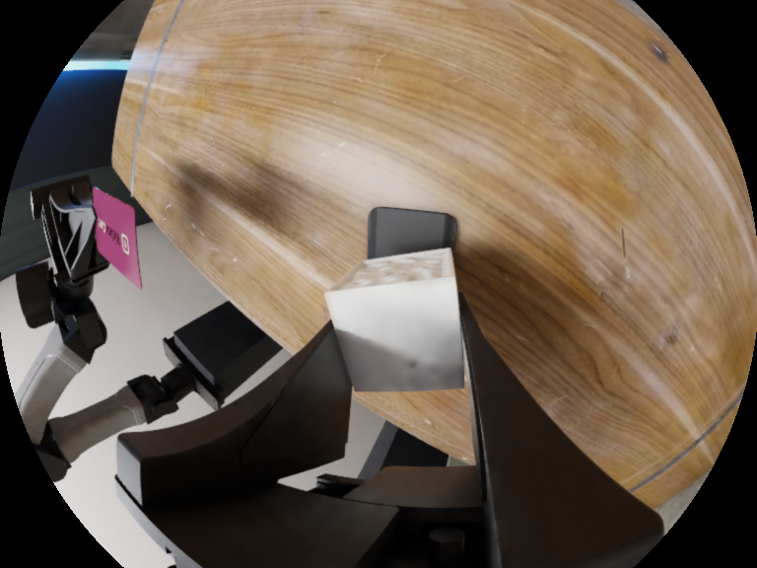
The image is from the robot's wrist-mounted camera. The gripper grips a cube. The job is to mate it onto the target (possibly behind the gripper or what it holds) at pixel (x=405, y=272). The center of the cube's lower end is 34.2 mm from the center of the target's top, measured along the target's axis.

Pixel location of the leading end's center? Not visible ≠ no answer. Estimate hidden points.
(412, 297)
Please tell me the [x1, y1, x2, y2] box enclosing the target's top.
[370, 206, 448, 333]
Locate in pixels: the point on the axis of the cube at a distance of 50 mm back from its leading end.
(398, 341)
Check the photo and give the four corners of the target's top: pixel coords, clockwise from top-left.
(374, 206), (448, 214), (432, 333), (370, 319)
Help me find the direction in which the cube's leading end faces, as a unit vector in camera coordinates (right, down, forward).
[0.23, -0.33, 0.91]
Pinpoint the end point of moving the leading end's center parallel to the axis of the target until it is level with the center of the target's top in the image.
(423, 278)
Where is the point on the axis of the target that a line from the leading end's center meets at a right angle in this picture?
(390, 290)
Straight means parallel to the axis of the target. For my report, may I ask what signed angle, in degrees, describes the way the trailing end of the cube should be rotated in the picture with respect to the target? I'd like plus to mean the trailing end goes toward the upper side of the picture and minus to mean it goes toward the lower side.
-2.1°
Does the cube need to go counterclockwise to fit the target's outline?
No
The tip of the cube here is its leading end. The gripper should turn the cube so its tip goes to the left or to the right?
So the tip goes to the right.
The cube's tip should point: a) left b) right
b
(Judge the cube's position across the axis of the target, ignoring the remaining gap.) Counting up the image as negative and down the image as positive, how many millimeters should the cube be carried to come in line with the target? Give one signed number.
-2.1 mm
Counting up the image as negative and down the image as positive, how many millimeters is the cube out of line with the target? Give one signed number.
+2.1 mm
